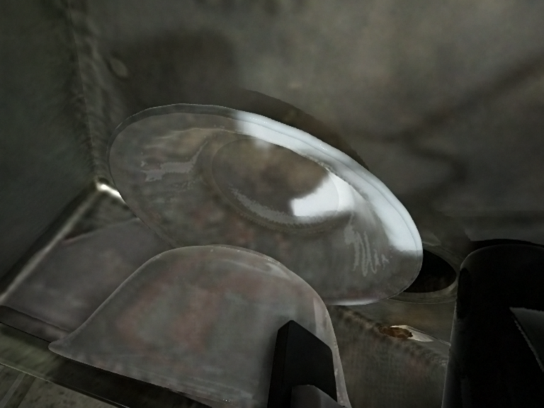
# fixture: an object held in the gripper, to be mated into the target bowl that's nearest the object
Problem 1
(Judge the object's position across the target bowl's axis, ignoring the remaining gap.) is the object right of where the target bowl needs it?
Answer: yes
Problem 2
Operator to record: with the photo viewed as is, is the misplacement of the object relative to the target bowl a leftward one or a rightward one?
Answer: Rightward
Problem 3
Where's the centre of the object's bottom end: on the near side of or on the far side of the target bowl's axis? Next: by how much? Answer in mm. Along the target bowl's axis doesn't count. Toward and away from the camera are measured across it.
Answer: far side, 11.5 mm
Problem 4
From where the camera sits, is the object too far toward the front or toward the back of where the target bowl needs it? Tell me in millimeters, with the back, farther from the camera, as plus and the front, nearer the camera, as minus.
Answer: +11.5 mm
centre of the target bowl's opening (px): [251, 239]
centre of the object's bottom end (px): [244, 266]
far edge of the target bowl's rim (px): [235, 279]
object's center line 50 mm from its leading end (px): [218, 356]
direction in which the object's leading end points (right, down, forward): [0.22, -0.82, 0.53]
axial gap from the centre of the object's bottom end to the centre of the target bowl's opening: 13.2 mm
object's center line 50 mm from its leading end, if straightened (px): [208, 352]
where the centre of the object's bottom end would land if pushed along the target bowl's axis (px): [251, 248]
